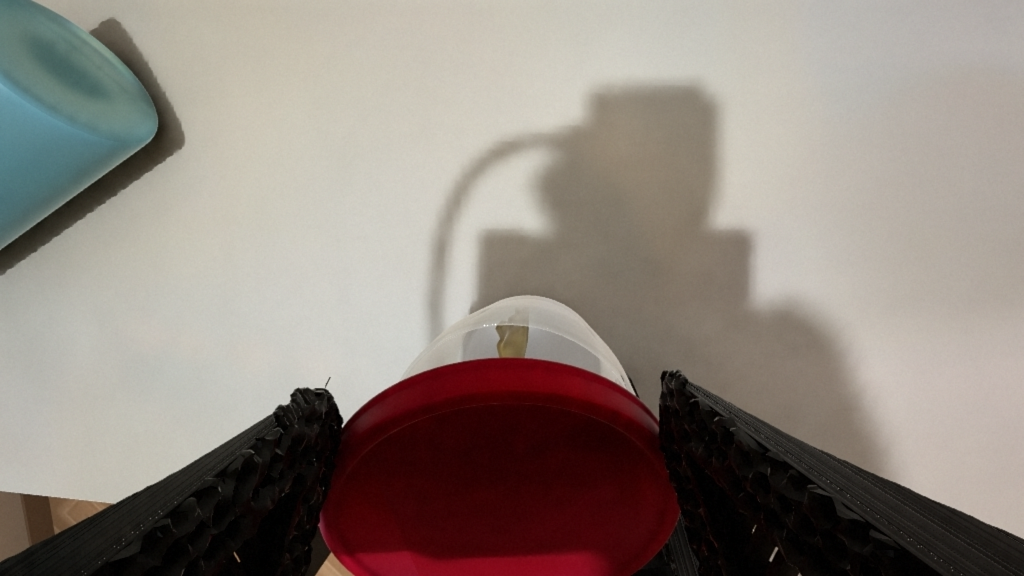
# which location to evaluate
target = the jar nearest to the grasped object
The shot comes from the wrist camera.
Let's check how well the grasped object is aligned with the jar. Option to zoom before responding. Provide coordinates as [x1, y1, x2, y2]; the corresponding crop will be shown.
[240, 96, 720, 576]
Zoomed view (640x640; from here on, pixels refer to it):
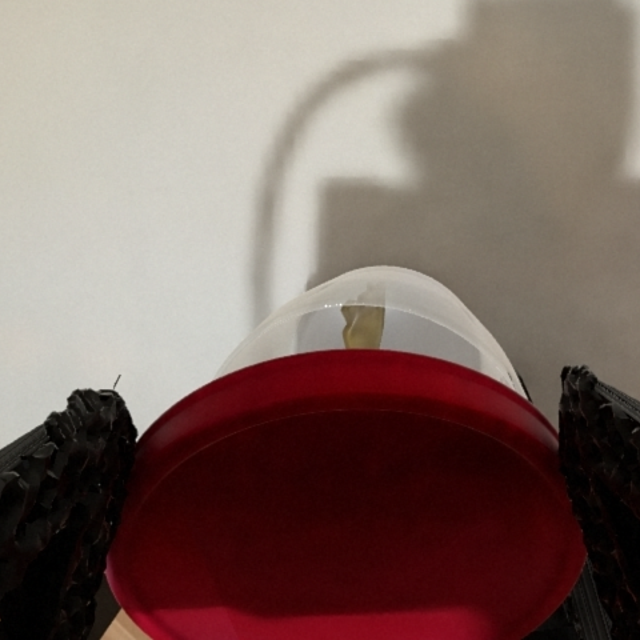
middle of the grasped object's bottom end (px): (350, 528)
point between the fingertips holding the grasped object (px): (344, 406)
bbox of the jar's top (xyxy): [192, 300, 545, 630]
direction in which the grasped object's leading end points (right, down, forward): [-0.05, -0.47, 0.88]
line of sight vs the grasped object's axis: 55 deg
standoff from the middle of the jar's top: 2.1 cm
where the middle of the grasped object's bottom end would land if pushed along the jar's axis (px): (360, 474)
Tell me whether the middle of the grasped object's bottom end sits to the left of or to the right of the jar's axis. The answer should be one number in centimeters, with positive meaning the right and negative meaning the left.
0.0
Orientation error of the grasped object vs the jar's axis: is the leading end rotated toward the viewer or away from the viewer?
toward
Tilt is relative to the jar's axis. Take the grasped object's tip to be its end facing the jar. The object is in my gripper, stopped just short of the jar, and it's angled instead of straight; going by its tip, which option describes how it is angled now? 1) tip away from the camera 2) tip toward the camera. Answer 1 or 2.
2
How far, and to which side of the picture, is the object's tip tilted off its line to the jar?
12° to the left
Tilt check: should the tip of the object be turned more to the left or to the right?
right
